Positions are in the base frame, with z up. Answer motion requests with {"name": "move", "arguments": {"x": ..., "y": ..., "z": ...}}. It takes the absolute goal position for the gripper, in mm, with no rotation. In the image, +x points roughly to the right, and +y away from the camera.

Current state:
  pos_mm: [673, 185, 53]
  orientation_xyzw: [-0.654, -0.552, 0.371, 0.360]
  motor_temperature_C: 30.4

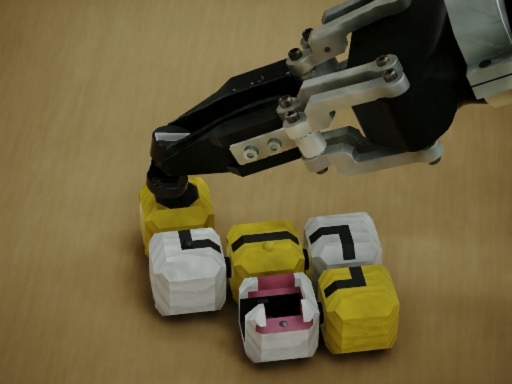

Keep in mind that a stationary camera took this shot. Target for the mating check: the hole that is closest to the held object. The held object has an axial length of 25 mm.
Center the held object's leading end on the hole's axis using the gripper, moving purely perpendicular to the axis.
{"name": "move", "arguments": {"x": 677, "y": 190, "z": 53}}
